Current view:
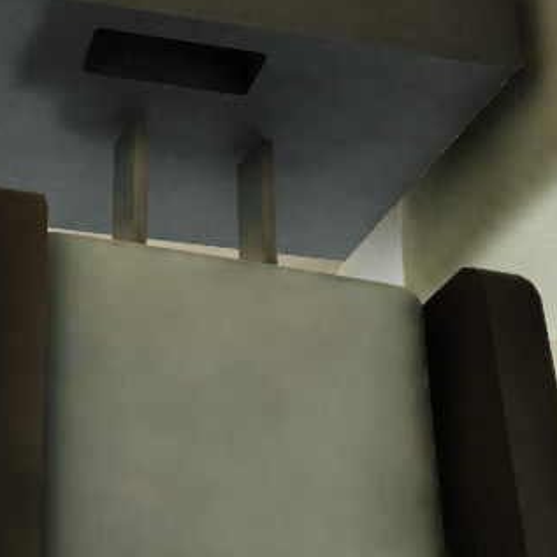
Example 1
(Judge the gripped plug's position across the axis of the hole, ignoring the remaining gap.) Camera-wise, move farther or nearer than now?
Nearer

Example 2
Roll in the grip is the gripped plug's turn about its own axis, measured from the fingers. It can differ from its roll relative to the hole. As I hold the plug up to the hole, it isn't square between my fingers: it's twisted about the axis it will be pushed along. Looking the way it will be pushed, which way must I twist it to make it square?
Counterclockwise

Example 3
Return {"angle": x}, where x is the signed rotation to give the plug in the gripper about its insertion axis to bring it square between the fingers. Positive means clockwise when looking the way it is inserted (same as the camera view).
{"angle": -2}

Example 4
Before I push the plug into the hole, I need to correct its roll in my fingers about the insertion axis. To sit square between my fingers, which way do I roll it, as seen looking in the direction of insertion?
Counterclockwise

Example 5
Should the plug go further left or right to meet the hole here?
left

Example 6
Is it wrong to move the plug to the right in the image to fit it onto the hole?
Yes

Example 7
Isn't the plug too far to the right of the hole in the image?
Yes

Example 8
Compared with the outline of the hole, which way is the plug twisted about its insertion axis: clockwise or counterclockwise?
It's twisted clockwise.
